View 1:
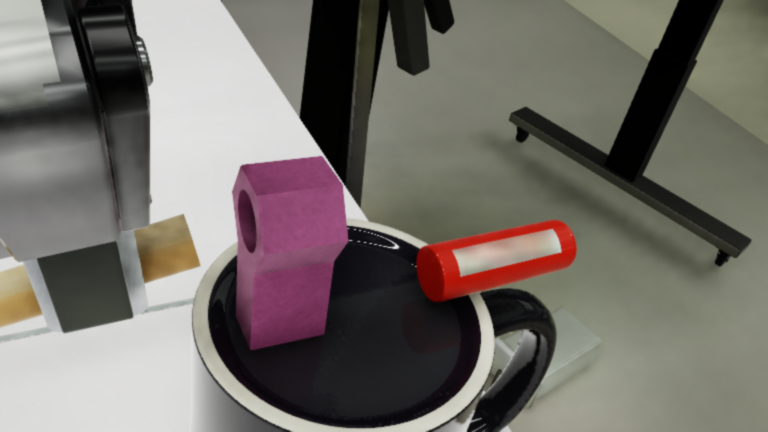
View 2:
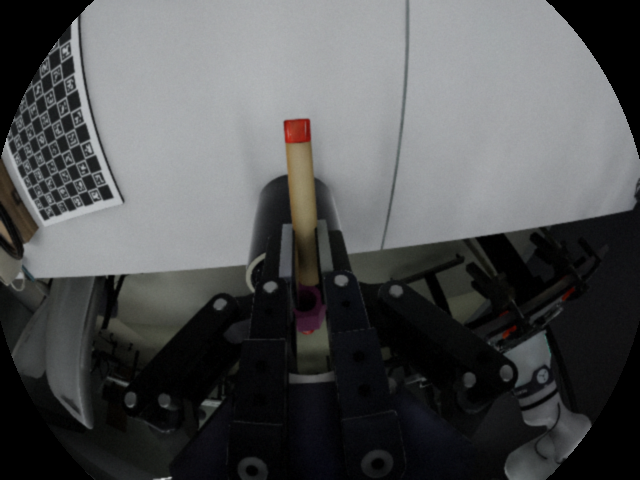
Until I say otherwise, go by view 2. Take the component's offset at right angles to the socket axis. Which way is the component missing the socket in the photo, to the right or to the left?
It's missing it to the right.
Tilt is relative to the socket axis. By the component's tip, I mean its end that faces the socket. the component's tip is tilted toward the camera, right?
yes
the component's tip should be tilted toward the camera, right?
no
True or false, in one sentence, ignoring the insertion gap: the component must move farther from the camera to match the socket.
False, it must not move farther from the camera.
